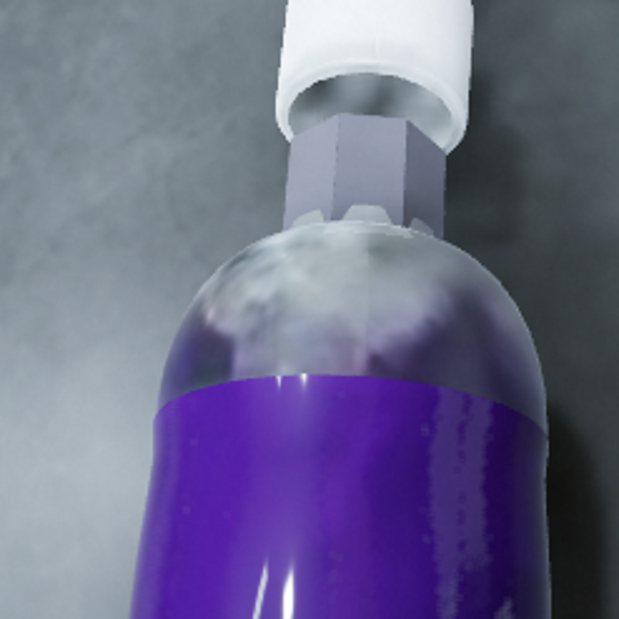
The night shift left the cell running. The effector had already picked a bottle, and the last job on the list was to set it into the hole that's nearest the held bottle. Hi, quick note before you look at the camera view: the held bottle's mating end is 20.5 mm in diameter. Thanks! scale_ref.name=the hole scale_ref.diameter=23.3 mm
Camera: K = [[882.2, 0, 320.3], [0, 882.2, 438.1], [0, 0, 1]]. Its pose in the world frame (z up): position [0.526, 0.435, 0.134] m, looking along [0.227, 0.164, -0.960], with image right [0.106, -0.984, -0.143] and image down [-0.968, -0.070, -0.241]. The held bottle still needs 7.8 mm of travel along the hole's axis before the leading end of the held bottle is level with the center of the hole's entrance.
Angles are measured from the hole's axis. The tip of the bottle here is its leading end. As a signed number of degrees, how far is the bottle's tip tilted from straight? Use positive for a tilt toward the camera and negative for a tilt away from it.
-4.1°

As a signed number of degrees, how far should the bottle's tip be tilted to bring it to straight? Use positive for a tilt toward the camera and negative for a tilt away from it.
+4.1°

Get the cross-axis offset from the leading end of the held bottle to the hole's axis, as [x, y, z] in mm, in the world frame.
[0.0, 0.2, -2.8]

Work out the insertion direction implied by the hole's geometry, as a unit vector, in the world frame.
[1.00, 0.02, 0.00]

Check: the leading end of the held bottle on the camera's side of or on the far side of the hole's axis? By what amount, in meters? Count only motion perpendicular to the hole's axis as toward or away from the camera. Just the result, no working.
Camera's side, 0.003 m

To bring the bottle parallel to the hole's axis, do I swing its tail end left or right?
Left

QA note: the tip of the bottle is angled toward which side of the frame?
Left

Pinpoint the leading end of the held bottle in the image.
(365, 163)

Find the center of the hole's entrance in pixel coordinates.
(370, 125)

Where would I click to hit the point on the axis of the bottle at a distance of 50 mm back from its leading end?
(345, 524)

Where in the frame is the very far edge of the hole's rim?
(366, 169)

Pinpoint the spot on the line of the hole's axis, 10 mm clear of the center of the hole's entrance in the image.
(364, 189)

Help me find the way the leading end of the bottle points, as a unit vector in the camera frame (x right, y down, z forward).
[0.06, -0.95, 0.30]

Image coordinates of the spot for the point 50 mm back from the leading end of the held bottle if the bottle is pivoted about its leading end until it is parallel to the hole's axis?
(334, 528)

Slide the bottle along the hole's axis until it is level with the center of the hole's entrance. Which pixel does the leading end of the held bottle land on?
(369, 113)
